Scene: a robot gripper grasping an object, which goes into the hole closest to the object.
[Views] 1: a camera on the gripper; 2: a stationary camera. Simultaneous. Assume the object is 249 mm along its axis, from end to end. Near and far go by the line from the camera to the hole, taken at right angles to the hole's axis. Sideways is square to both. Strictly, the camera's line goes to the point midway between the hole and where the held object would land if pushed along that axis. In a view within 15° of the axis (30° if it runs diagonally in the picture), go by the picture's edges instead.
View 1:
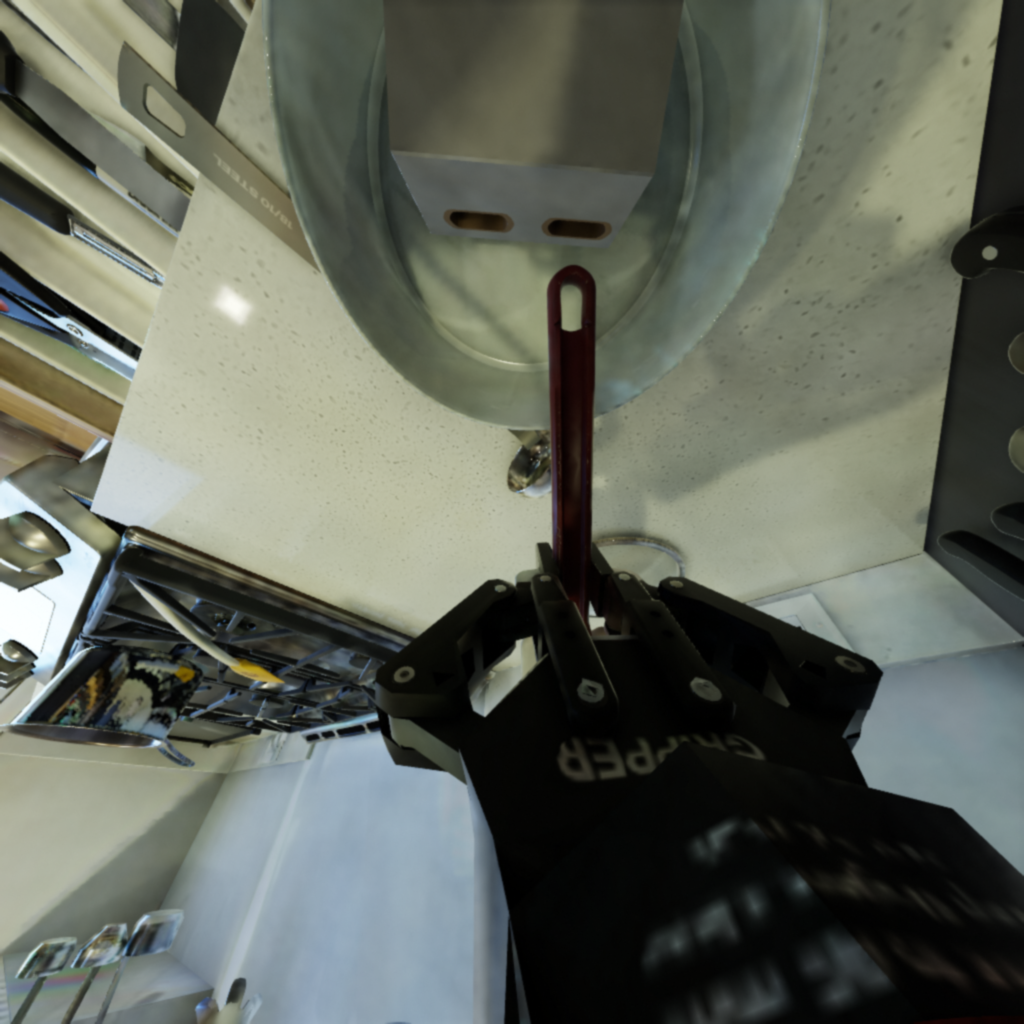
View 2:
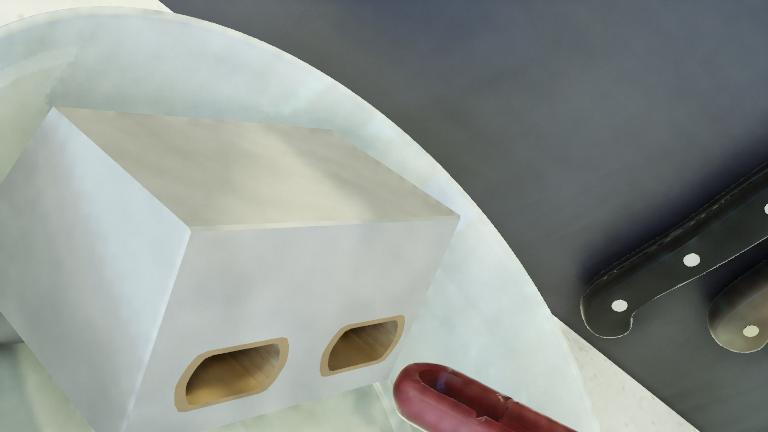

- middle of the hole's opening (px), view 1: (576, 229)
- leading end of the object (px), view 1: (571, 267)
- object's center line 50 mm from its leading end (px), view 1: (571, 395)
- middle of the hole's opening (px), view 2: (364, 345)
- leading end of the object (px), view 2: (400, 377)
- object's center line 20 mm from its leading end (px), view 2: (476, 418)
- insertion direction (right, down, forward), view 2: [-0.68, -0.49, 0.54]
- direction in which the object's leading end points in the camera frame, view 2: [-0.79, -0.33, 0.51]
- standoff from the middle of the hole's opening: 12.4 mm
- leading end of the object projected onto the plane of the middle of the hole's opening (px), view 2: (362, 345)
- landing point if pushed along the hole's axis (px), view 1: (575, 229)
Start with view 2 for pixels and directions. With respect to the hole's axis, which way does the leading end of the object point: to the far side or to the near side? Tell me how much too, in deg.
0 degrees
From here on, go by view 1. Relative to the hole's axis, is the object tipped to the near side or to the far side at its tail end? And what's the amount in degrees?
near side, 9 degrees
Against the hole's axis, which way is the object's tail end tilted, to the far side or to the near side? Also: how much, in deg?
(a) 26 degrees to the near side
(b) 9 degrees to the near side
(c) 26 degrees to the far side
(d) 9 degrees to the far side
b
